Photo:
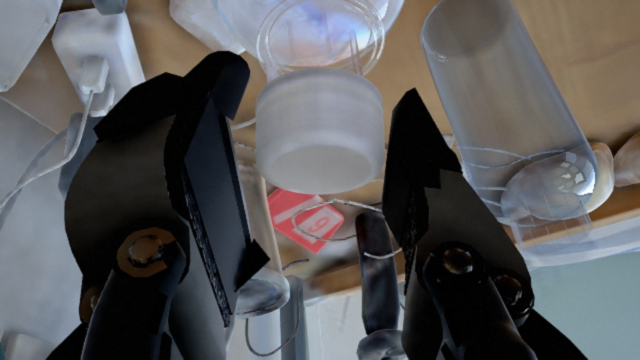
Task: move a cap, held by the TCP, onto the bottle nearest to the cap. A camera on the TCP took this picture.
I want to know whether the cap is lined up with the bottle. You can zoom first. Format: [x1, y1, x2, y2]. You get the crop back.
[220, 10, 410, 200]
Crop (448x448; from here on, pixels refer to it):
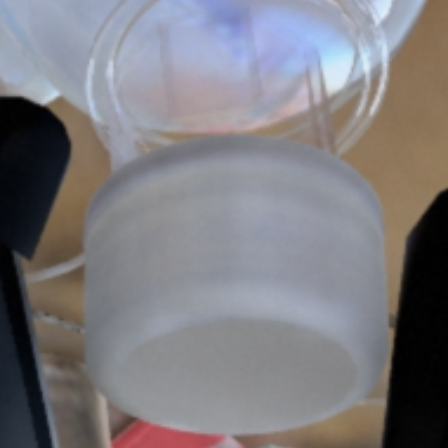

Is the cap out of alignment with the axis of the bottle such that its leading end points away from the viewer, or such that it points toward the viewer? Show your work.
If it were straight, the cap would be seen about 47° from end-on
It's seen about 56° from end-on
Its tail end leans 56 - 47 = 9° away from the viewer, so its leading end points toward the viewer
Final answer: Toward

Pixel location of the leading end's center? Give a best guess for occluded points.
[233, 225]

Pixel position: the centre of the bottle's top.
[227, 185]

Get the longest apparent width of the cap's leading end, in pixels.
298 px

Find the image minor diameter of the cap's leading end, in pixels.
167 px

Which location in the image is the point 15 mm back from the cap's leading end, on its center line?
[236, 356]

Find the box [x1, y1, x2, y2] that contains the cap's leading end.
[84, 132, 382, 300]

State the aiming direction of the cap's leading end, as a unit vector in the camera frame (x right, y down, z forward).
[-0.02, -0.90, 0.44]

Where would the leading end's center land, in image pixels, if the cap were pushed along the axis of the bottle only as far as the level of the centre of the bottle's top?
[228, 184]

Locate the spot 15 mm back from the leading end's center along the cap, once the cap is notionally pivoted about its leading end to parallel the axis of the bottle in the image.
[248, 341]
